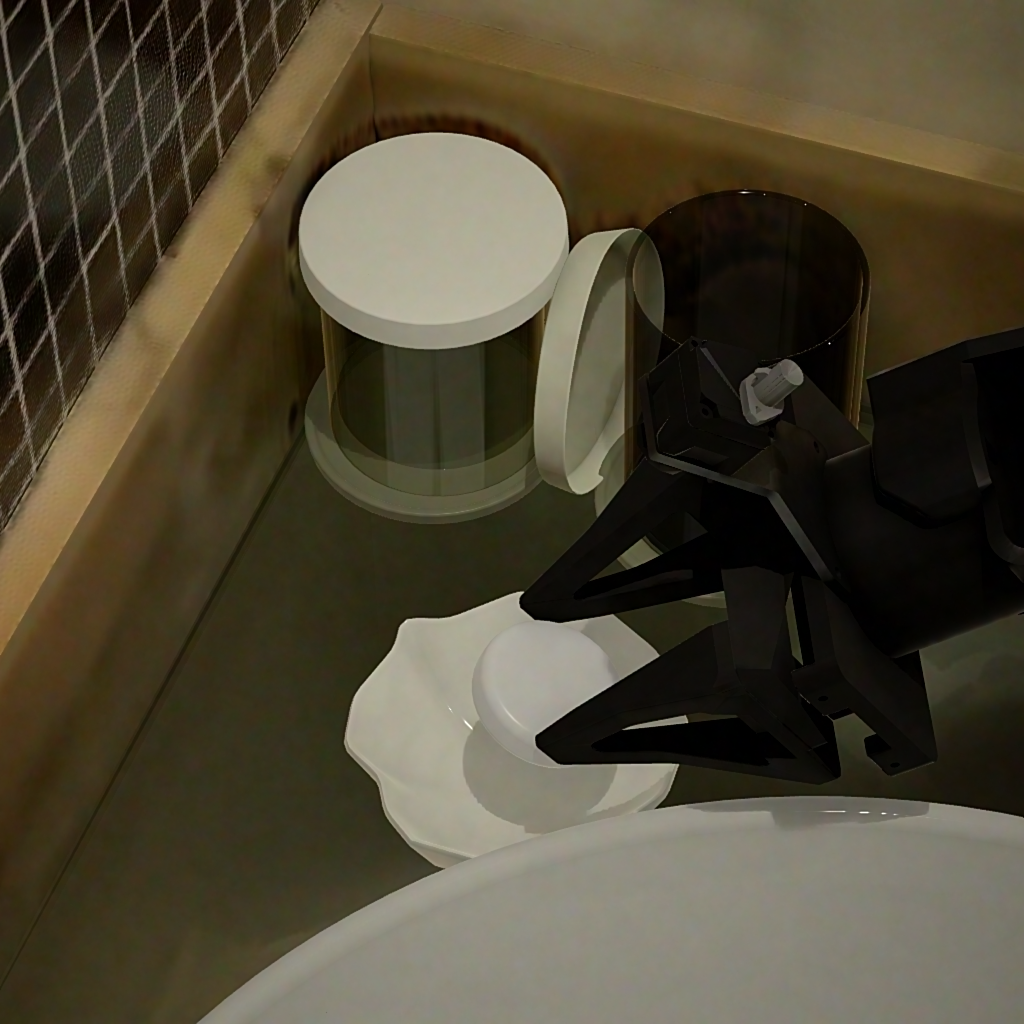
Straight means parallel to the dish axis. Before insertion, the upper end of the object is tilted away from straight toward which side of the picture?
Right
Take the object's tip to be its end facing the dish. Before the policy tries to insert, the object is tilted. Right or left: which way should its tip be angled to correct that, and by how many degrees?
Right, 22 degrees
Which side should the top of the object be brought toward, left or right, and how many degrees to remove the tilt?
Left, 22°
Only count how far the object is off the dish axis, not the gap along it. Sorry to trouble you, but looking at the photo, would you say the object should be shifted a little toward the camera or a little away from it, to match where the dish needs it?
away
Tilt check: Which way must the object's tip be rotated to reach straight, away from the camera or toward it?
The tip must be rotated 5° toward the camera.
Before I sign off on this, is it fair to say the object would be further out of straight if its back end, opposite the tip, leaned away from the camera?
No
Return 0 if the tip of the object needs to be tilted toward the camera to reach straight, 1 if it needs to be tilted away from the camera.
0
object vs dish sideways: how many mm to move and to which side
7.4 mm, left
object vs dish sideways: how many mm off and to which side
7.4 mm, right
